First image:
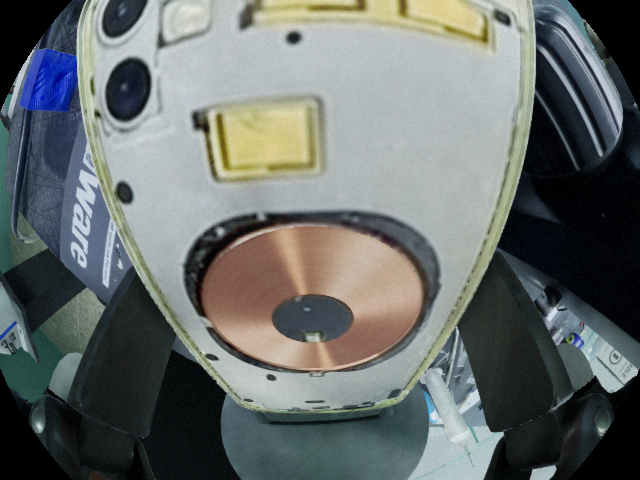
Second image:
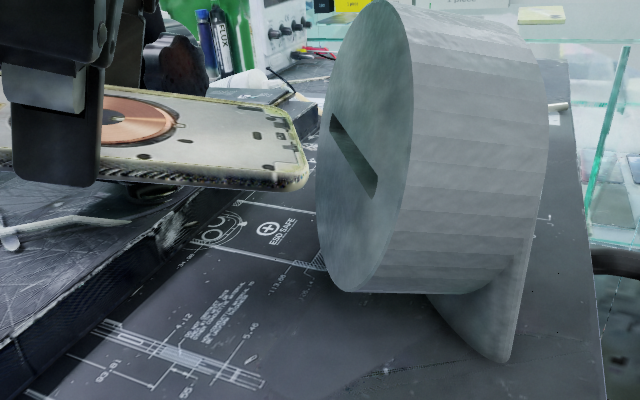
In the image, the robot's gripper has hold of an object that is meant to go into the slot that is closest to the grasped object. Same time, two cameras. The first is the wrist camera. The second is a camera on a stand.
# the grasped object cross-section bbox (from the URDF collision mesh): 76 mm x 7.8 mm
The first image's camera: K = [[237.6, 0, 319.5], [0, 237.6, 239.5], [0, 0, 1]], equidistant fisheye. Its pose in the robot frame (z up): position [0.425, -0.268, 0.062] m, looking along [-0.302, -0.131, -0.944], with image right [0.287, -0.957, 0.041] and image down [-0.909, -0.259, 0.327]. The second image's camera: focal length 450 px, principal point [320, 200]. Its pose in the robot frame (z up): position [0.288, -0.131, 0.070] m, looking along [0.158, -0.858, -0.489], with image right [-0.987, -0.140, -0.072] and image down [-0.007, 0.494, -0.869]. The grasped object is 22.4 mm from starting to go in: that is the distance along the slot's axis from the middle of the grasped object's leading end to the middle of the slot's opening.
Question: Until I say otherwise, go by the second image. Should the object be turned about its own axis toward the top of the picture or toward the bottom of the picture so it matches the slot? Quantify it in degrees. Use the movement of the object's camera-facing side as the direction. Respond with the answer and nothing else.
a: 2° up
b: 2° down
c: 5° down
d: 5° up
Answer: a
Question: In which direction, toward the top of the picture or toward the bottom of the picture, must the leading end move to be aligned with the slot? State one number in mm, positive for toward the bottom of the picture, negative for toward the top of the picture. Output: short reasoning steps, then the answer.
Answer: Leading end at [298, 144], slot at [349, 149]
Gap along the axis ≈ 22.4 mm
Pushed straight in, it lands at [350, 149]
Its miss has a component of 0.1 px toward the bottom of the picture
Scale that way ≈ 2.36 px/mm
Offset = 0.1 / 2.36 = 0.0 mm
=> 0.0
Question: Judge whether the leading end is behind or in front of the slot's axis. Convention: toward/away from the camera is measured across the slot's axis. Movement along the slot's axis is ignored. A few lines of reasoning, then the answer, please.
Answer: The second image: leading end at [298, 144], slot at [349, 149]
The first image: leading end at [320, 406], slot at [324, 415]
Let g be the gap along the axis, d the offset away from the second image's camera, and s the offset downward in the second image
s ≈ 0.0 mm
In the second image it looks 20.8 mm out along the axis: 0.95 g + 0.3 d = 20.8
In the first image it looks -1.7 mm across the axis (right is positive): 0.93 d - 0.36 s = -1.7
Solving: g = 22.5 mm, d = -1.8 mm
=> In front
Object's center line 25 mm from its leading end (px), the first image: [319, 390]
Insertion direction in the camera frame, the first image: [0.03, 0.83, 0.56]
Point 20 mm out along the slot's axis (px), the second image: [303, 144]
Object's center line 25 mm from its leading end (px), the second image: [237, 138]
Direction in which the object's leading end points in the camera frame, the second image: [0.97, 0.07, 0.25]
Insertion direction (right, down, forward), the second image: [0.97, 0.07, 0.25]
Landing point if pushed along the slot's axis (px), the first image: [321, 417]
